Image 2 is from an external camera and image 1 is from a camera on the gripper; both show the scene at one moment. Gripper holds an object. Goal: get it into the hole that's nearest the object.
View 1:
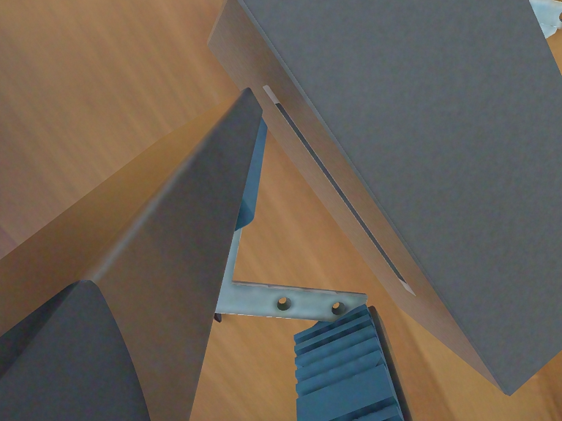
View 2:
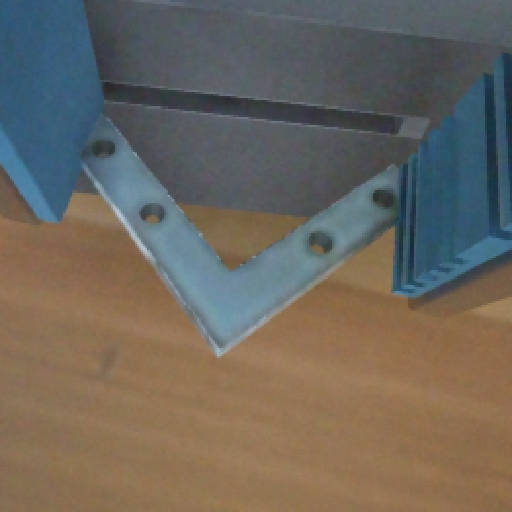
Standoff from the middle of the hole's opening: 7.9 mm
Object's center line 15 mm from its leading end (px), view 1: (264, 258)
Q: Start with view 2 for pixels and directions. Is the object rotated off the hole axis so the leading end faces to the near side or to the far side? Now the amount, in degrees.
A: 3° to the near side
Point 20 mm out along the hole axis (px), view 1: (278, 255)
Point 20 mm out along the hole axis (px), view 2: (246, 197)
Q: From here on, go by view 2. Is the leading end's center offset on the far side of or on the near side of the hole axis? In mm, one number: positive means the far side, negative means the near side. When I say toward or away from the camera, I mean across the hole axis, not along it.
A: 0.2
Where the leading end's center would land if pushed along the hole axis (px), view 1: (344, 199)
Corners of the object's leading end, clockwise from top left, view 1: (256, 127), (257, 127), (370, 300), (367, 296)
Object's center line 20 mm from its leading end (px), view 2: (233, 246)
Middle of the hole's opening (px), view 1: (345, 200)
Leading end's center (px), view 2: (248, 141)
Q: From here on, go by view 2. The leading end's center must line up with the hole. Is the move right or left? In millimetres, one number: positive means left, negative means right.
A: -0.3
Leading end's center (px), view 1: (318, 220)
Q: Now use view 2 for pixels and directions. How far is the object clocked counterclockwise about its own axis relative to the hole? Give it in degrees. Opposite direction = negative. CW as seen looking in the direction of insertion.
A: -2
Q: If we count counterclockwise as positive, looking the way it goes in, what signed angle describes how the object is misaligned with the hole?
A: -2°
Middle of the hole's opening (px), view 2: (251, 108)
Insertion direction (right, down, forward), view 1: [0.77, -0.63, 0.07]
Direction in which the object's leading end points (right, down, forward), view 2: [0.11, -0.71, 0.70]
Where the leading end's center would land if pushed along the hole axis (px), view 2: (250, 109)
